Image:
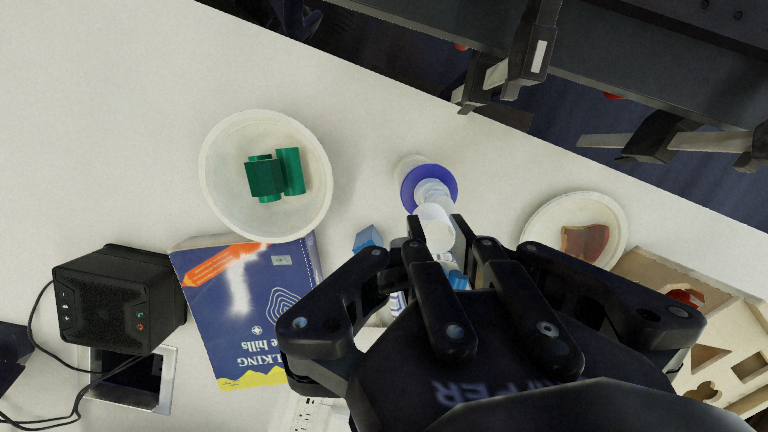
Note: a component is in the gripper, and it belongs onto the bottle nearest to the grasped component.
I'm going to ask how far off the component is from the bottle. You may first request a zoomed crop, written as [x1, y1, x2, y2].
[390, 170, 490, 270]
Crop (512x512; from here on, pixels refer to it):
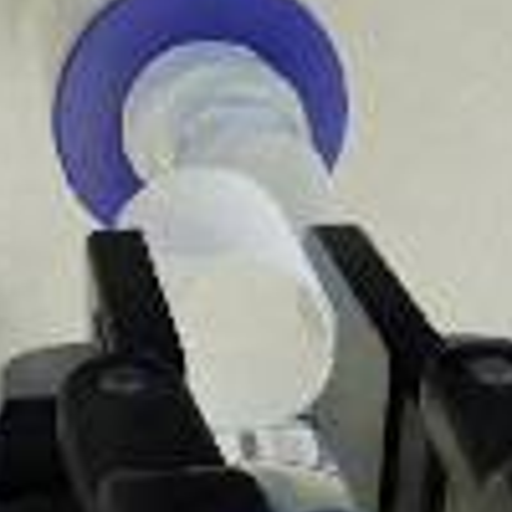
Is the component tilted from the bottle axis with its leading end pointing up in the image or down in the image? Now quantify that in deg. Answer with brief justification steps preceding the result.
Leading end at [198, 252]
30 mm back along its center line: [243, 346]
If it were straight, that would be at [241, 330]
The difference has a component of 16.3 px down in the image
At about 8.18 px/mm, that's 16.3 / 8.18 = 2.0 mm
Its back end leans asin(2.0 / 30) = 4° that way, so its leading end points up in the image
Answer: Up, 4°
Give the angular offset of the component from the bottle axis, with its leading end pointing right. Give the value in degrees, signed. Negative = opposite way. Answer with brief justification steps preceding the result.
Leading end at [198, 252]
30 mm back along its center line: [243, 346]
If it were straight, that would be at [241, 330]
The difference has a component of 3.2 px right
At about 8.71 px/mm, that's 3.2 / 8.71 = 0.4 mm
Its back end leans asin(0.4 / 30) = 1° that way, so its leading end points left
Answer: -1
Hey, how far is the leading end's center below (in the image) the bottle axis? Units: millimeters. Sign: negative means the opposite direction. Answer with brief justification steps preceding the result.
Leading end at [198, 252], bottle at [266, 193]
Gap along the axis ≈ 2.0 mm
Pushed straight on, it lands at [196, 248]
Its miss has a component of 54.6 px down in the image
Scale that way ≈ 7.07 px/mm
Offset = 54.6 / 7.07 = 7.7 mm
Answer: 7.7
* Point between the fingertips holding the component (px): [217, 292]
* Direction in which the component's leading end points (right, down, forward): [-0.02, -0.35, 0.94]
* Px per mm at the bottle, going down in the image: 7.2
